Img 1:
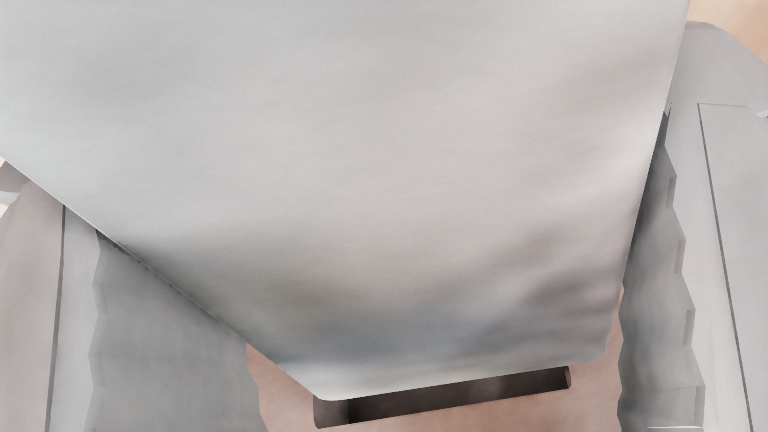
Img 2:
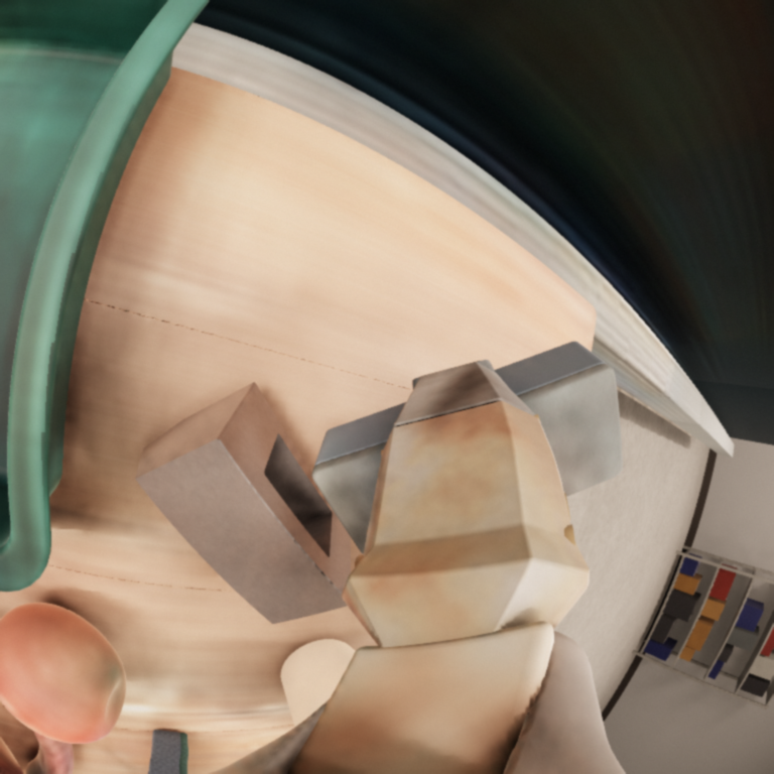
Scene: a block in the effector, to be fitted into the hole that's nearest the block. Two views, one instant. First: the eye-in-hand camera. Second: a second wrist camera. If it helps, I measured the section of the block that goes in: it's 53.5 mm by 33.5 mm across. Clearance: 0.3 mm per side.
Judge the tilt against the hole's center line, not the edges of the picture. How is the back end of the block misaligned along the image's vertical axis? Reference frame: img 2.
Tilted down

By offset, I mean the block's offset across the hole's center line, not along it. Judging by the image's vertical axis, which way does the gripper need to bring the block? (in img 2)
Up

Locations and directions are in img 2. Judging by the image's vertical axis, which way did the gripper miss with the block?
Down

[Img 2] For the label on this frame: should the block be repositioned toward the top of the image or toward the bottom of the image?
Top

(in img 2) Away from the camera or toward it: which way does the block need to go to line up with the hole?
toward

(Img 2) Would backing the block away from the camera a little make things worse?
Yes

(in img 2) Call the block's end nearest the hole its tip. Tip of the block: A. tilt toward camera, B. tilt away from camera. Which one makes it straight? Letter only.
A

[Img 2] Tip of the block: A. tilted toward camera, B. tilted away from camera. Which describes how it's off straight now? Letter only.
B

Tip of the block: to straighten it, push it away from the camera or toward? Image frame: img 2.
Toward
